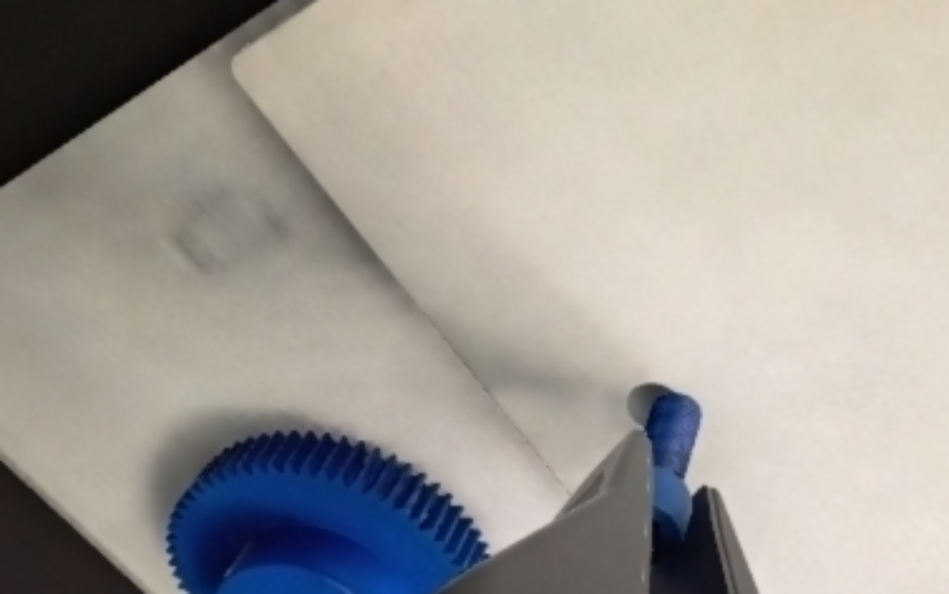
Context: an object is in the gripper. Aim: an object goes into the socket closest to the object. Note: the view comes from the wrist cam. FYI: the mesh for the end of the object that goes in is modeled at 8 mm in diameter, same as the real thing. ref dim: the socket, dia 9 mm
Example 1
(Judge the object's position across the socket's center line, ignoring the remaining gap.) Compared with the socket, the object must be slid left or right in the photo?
Left
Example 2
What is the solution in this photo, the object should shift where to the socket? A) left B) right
A
